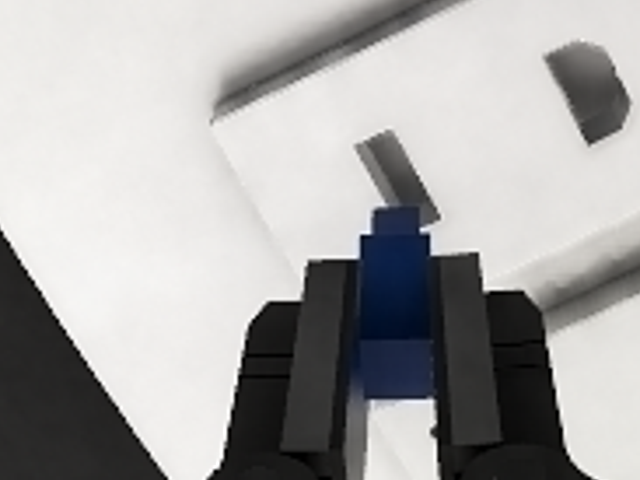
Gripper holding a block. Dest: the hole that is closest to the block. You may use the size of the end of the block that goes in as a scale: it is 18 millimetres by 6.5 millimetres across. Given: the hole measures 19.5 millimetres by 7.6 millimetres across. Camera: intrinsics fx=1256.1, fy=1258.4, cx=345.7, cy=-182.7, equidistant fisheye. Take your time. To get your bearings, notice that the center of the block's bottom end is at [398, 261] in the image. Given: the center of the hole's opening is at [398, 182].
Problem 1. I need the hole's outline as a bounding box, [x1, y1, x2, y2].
[352, 127, 442, 236]
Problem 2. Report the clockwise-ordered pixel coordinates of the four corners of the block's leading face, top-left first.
[372, 208], [419, 206], [423, 313], [378, 314]
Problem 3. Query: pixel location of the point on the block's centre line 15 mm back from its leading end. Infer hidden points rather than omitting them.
[397, 321]
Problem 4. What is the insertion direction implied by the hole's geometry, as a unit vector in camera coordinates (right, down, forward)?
[0.06, -0.12, 0.99]
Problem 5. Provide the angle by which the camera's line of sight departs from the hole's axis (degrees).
24 deg
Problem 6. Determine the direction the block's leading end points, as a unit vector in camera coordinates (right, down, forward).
[0.04, -0.20, 0.98]
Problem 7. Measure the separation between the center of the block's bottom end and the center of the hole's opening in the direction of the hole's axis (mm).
42.2 mm
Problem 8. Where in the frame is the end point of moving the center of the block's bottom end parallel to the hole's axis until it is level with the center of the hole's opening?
[402, 151]
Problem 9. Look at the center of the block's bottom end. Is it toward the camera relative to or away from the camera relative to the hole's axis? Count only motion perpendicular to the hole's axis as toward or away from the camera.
Toward
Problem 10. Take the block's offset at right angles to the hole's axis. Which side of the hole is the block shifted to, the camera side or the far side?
The camera side, 6.0 mm.
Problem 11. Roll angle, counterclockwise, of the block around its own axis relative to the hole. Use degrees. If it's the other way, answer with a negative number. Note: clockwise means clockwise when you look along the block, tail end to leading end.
-25
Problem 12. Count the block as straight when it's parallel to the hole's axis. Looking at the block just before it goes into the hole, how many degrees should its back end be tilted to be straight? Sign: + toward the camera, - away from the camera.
+5°
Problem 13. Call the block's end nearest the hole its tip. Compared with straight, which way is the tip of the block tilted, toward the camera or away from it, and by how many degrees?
Toward the camera, 5°
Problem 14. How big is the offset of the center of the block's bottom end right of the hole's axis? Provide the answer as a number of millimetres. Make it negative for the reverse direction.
0.6
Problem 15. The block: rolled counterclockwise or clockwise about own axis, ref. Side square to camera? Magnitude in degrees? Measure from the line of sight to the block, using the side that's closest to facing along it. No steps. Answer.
Counterclockwise, 3 deg
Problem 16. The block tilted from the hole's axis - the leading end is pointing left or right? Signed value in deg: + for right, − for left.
-1
